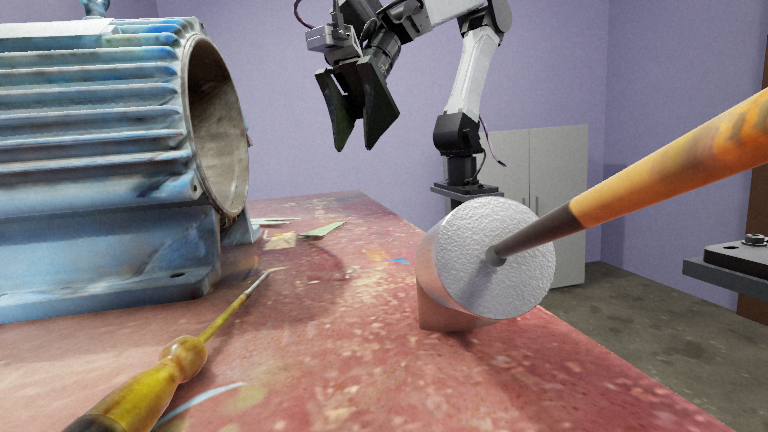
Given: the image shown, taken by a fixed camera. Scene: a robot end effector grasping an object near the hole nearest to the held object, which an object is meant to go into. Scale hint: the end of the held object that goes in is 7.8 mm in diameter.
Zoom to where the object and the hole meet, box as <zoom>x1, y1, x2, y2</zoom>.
<zoom>460, 210, 560, 310</zoom>
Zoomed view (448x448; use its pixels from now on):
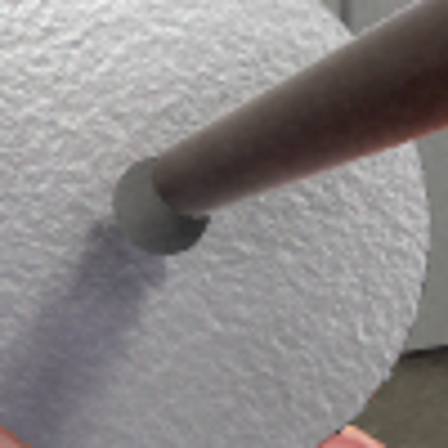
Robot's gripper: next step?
Tilt the object's tail end 5° toward the bottom of the picture and 4° to the near side, pivoting on its leading end. Shift the object 1.6 mm toward the bottom of the picture and 0.8 mm to the near side. Then slide it straight in.
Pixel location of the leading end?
[180, 182]
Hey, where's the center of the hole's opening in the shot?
[161, 205]
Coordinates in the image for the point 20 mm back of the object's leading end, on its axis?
[291, 131]
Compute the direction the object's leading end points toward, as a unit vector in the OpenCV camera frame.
[-0.10, 0.28, 0.95]
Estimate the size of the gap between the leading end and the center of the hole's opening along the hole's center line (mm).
3.8 mm
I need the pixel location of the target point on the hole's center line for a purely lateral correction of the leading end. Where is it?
[177, 202]
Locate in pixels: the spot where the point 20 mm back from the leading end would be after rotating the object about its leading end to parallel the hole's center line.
[280, 159]
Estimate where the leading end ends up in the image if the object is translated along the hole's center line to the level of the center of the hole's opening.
[165, 186]
